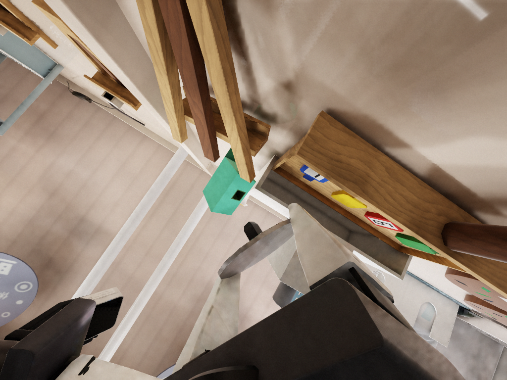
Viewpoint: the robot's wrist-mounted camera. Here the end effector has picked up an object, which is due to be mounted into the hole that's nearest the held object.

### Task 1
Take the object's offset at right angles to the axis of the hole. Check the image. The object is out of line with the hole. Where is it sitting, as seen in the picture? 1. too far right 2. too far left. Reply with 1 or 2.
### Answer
2

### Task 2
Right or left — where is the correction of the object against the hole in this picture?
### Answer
Right

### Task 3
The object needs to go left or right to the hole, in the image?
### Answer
Right

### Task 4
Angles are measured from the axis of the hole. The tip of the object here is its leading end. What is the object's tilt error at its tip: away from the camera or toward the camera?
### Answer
The tip is off by 12° toward the camera.
